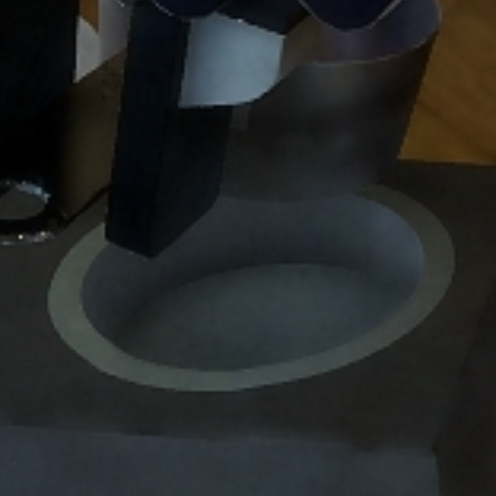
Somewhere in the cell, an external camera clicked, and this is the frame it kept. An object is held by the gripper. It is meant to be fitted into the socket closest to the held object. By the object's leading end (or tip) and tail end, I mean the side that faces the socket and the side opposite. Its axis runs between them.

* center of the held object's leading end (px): (253, 128)
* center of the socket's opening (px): (254, 271)
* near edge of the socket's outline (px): (267, 368)
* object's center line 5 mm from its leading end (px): (256, 103)
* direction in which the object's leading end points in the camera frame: [-0.24, 0.85, 0.47]
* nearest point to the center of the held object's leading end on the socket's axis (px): (245, 205)
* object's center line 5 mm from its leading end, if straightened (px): (249, 103)
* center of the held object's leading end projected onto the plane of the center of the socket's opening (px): (261, 191)

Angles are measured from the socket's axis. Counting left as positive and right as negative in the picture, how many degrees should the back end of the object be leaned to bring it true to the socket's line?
14°

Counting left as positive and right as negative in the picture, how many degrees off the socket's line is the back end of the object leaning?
-14°

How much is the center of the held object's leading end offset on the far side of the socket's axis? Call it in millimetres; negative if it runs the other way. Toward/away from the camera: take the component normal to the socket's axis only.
+26

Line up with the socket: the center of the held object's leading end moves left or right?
left

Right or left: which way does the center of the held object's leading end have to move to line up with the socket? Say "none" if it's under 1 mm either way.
left
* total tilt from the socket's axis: 14 deg
